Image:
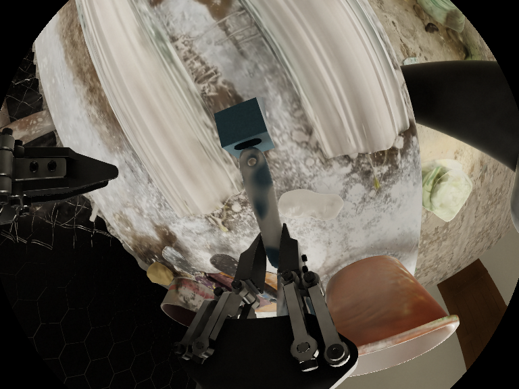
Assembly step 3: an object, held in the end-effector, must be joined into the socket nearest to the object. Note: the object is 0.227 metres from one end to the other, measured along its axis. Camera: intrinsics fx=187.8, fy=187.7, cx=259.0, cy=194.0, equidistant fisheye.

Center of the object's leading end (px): (248, 148)
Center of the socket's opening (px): (247, 144)
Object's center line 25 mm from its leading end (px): (255, 173)
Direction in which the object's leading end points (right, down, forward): [-0.28, -0.94, 0.18]
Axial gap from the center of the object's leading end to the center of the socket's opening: 3.0 mm
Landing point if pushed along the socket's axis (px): (247, 145)
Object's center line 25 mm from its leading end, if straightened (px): (255, 173)
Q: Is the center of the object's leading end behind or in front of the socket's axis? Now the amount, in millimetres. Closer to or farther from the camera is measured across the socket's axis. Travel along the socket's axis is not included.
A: Unclear from this view: probably between 1.0 mm behind and 12.0 mm behind. I'd look again from closer, or from another side.
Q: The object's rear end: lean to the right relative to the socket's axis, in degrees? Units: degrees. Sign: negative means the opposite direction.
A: +0.6
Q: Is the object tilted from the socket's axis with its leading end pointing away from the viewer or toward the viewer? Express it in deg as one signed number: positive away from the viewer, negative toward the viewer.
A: +5.2
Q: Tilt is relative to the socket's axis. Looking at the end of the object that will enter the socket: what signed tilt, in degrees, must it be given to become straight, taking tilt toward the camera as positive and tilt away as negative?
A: 5.2°
